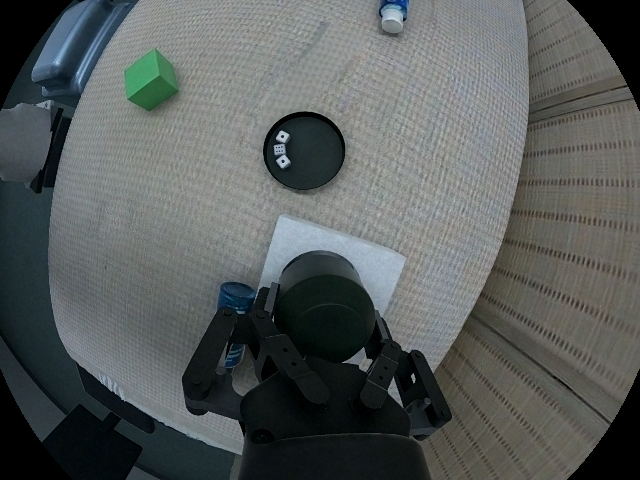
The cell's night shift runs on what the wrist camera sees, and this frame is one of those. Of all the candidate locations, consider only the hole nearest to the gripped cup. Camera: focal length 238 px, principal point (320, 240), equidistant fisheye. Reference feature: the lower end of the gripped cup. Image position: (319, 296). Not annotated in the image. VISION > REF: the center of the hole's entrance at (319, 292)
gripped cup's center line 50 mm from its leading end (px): (326, 324)
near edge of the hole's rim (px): (315, 250)
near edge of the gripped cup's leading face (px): (315, 254)

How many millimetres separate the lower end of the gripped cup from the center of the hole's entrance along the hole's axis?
Can't tell exactly at this size: about 0 to 13 mm. A closer look would help.
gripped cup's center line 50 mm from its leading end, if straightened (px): (321, 324)
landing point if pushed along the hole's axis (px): (319, 293)
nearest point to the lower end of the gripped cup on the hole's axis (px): (320, 295)

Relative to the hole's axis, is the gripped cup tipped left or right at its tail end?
right

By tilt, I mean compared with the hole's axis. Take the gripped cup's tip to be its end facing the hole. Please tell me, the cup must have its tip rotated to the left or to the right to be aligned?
To the right.

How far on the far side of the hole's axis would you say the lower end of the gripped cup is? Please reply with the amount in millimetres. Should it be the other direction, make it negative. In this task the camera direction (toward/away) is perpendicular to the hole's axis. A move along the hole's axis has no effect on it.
1
